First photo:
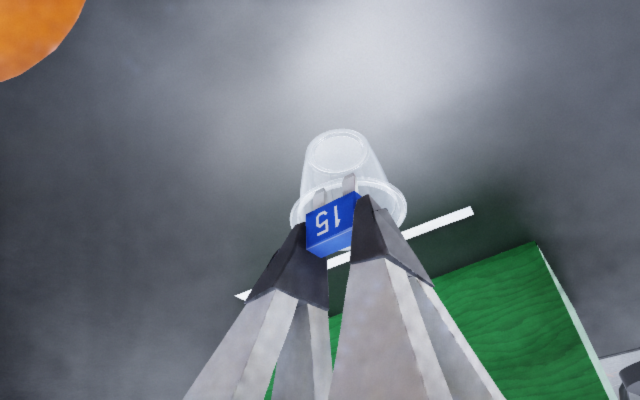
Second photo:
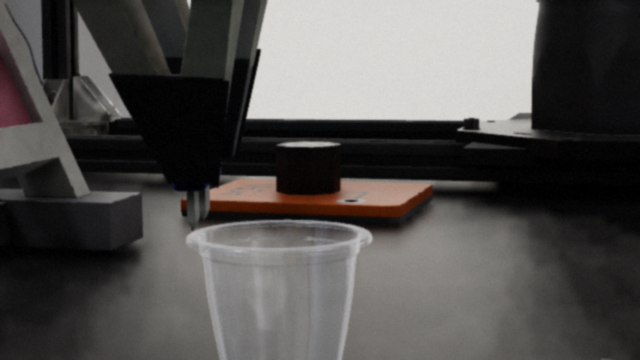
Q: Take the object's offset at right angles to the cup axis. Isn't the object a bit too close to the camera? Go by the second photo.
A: No
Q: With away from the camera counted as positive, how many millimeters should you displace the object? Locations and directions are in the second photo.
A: -12.8 mm
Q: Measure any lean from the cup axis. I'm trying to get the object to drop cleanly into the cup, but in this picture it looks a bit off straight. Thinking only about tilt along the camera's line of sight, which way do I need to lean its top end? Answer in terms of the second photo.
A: Away from the camera
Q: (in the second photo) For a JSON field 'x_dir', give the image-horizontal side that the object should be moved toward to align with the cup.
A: right
